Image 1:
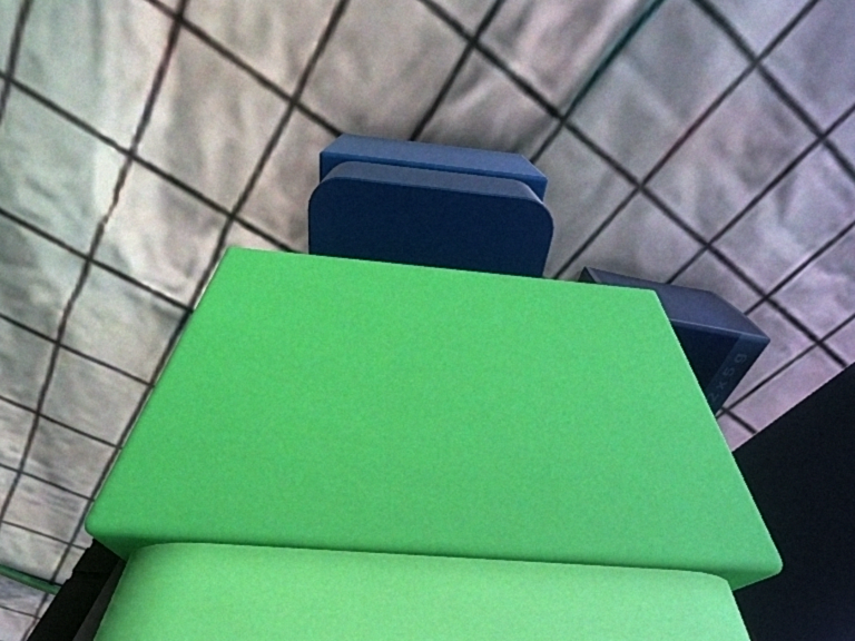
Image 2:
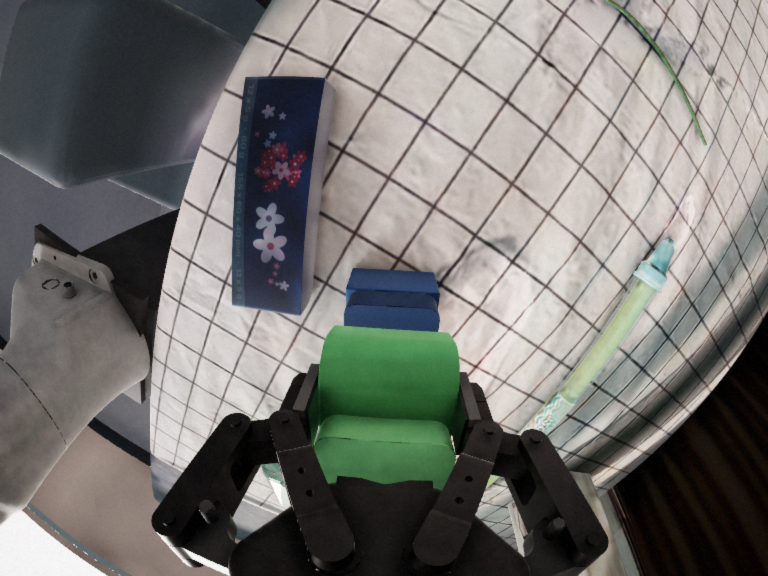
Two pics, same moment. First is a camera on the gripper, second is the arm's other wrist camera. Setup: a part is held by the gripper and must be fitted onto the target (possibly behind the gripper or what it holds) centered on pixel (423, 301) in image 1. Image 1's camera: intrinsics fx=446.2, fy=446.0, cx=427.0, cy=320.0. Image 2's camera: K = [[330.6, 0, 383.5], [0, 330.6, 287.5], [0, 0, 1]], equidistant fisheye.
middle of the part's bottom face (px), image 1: (424, 389)
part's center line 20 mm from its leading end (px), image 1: (421, 491)
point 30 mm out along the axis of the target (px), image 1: (422, 368)
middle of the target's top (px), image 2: (390, 346)
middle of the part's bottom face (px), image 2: (387, 383)
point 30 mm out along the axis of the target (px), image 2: (389, 376)
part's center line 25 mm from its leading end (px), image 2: (387, 403)
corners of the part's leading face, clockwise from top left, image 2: (333, 324), (449, 332), (437, 432), (331, 425)
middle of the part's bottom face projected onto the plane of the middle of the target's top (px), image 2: (389, 346)
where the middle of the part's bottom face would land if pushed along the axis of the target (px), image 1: (424, 302)
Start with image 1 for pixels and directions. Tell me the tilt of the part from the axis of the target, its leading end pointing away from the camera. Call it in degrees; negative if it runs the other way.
-17
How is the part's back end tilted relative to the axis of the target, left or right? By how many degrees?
1 deg left
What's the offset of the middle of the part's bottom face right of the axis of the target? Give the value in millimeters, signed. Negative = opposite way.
+0.5
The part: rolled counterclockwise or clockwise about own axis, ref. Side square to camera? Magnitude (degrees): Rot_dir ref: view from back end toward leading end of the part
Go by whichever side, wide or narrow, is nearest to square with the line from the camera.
5 deg clockwise
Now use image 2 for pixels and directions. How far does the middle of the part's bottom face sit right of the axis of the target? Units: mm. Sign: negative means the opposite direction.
-0.5
